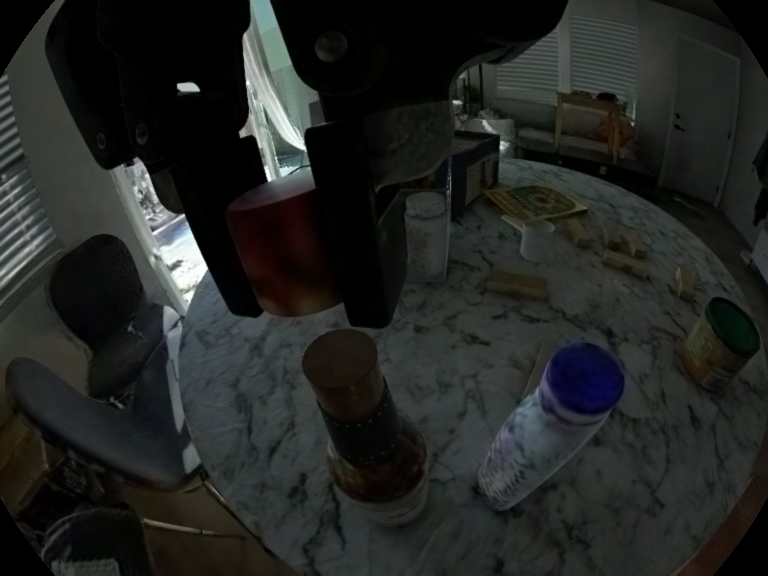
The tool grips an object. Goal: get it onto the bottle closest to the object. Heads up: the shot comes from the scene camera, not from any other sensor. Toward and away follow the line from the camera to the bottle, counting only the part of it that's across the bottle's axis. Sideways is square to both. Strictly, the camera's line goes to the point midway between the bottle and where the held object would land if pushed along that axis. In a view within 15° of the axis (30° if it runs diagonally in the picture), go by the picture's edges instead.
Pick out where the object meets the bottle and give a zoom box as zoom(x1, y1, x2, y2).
zoom(150, 130, 490, 470)
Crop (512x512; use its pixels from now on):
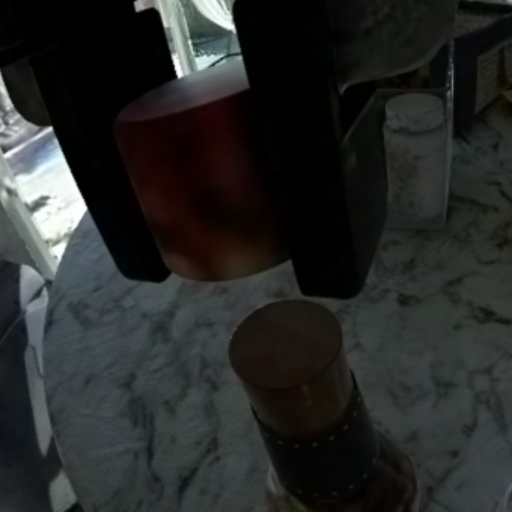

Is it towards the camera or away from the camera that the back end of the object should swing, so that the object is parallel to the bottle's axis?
towards

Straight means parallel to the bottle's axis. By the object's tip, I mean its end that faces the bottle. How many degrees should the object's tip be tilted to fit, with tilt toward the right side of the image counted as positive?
-1.9°

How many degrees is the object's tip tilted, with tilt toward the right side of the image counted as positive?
1.9°
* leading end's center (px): [246, 223]
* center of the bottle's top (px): [283, 340]
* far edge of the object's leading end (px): [236, 187]
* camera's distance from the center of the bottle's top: 8.2 cm
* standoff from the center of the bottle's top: 26.4 mm
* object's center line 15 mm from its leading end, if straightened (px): [218, 127]
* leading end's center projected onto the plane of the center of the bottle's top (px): [285, 341]
